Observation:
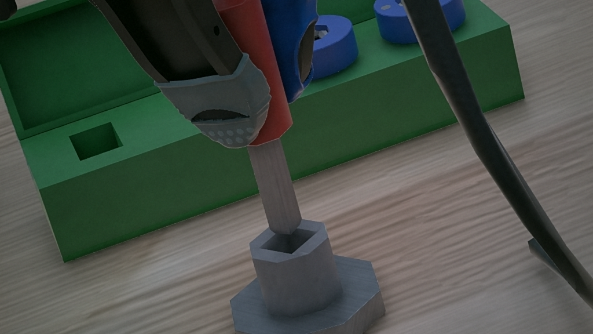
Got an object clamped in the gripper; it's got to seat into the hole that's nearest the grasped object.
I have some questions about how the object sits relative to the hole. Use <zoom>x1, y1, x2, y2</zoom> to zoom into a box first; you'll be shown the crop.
<zoom>220, 150, 370, 300</zoom>
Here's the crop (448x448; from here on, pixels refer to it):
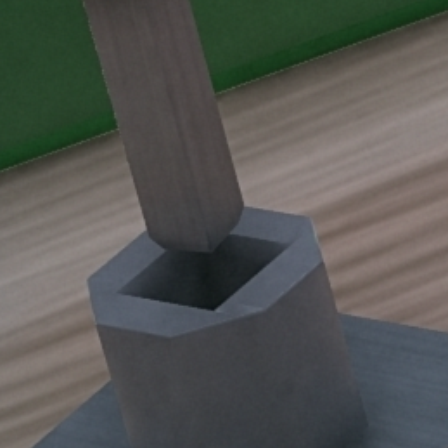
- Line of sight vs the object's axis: 62.3 degrees
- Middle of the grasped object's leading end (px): (201, 237)
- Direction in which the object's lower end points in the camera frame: [0.23, 0.87, 0.44]
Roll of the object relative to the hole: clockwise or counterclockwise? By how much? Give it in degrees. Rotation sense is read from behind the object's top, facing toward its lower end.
8.9 degrees counterclockwise
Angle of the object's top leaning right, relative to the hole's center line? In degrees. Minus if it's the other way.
0.3
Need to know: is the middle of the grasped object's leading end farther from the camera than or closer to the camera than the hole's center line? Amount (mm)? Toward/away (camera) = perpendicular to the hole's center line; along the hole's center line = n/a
2.9 mm farther
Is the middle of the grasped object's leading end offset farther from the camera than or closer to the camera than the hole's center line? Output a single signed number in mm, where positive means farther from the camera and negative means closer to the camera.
2.9
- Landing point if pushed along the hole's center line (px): (206, 254)
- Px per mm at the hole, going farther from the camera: 4.6
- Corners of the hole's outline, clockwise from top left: (123, 291), (194, 231), (284, 246), (213, 307)
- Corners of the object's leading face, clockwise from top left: (188, 217), (247, 221), (214, 258), (155, 254)
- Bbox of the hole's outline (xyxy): [123, 231, 284, 307]
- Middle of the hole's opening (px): (203, 268)
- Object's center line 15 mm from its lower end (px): (166, 110)
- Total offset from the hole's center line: 2.9 mm
